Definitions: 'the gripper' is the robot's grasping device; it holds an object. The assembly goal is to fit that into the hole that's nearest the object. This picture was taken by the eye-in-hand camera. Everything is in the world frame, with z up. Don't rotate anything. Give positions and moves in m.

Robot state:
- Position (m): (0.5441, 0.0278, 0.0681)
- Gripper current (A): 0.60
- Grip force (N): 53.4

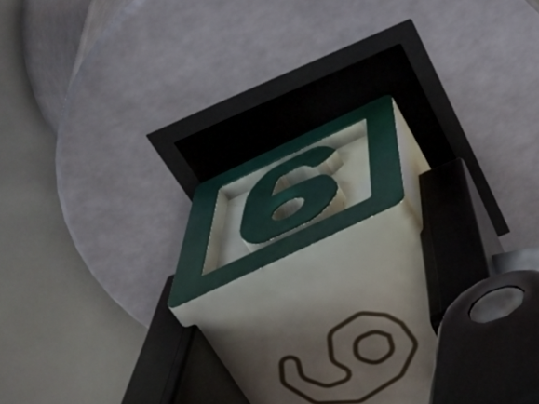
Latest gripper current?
0.60 A
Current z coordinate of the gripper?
0.0681
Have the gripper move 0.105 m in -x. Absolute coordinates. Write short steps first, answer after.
Now at (0.5441, 0.0278, 0.0681)
Move by (-0.1050, 0.0000, 0.0000)
x: 0.5441 - 0.1050 = 0.4391
y: 0.0278 + 0.0000 = 0.0278
z: 0.0681 + 0.0000 = 0.0681
=> (0.4391, 0.0278, 0.0681)
